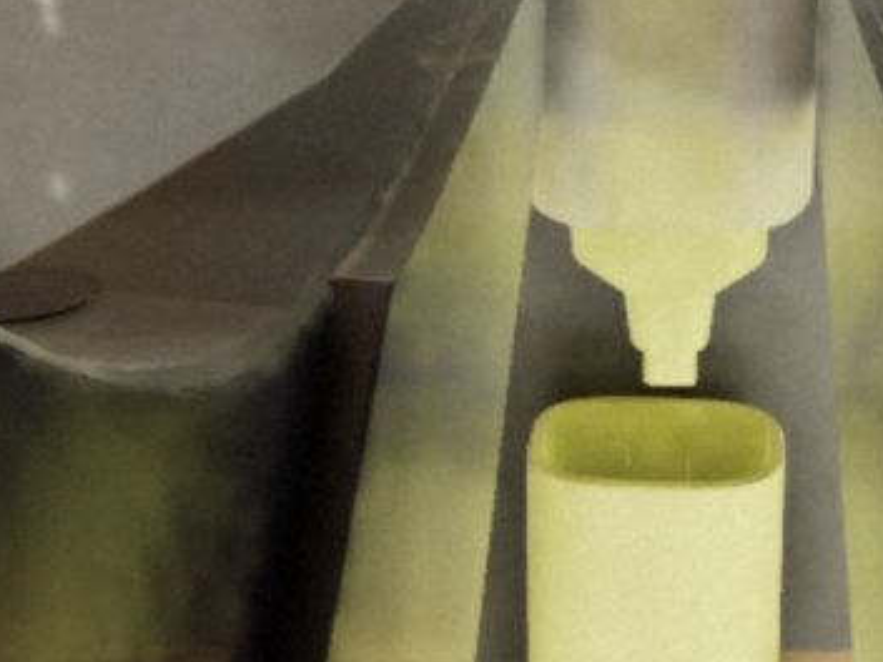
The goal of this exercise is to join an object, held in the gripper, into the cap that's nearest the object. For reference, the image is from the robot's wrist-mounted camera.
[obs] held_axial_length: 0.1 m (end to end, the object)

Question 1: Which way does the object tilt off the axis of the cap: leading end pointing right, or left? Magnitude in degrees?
Right, 1°
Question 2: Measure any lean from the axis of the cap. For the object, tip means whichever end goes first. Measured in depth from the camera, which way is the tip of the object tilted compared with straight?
Away from the camera
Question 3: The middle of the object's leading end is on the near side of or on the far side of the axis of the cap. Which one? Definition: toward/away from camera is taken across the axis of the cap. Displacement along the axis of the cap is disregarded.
Near side
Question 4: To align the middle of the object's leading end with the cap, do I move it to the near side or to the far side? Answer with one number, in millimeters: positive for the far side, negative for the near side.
7.6
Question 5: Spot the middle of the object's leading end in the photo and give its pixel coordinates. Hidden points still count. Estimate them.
[669, 381]
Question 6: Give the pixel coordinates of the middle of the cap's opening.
[656, 440]
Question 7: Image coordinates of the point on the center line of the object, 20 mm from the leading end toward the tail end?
[669, 199]
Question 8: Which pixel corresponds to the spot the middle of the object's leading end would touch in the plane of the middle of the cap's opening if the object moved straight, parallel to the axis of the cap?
[668, 486]
